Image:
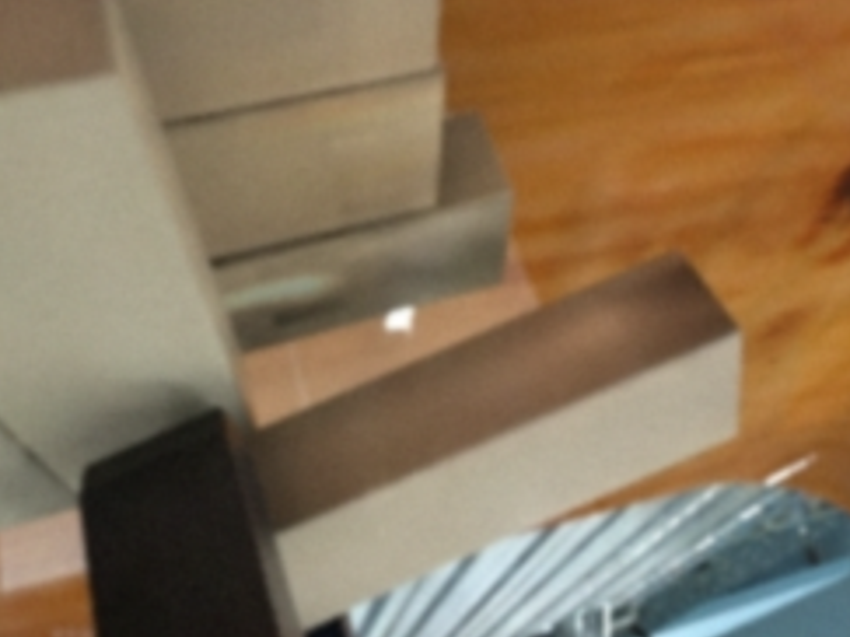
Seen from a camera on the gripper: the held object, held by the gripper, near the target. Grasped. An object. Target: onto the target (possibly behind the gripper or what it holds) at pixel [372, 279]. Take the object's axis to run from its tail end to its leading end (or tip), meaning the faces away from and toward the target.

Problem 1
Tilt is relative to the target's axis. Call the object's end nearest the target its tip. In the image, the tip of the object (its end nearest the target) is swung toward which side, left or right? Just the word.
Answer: left
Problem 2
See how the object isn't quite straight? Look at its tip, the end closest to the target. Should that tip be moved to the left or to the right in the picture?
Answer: Right
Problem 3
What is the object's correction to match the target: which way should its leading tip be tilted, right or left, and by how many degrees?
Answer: Right, 4 degrees
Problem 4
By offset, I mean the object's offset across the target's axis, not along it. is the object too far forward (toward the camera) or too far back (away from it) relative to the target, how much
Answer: too far back, 4.1 mm
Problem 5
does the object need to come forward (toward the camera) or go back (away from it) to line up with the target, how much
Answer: forward, 4.1 mm
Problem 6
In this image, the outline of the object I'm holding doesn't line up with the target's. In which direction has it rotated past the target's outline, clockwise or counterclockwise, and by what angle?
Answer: Counterclockwise, 9°.
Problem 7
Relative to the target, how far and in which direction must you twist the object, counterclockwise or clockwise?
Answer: Twist it 9° clockwise.
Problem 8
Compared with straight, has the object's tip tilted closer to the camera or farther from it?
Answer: Farther from the camera.
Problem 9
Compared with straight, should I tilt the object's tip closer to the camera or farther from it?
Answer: Closer to the camera.
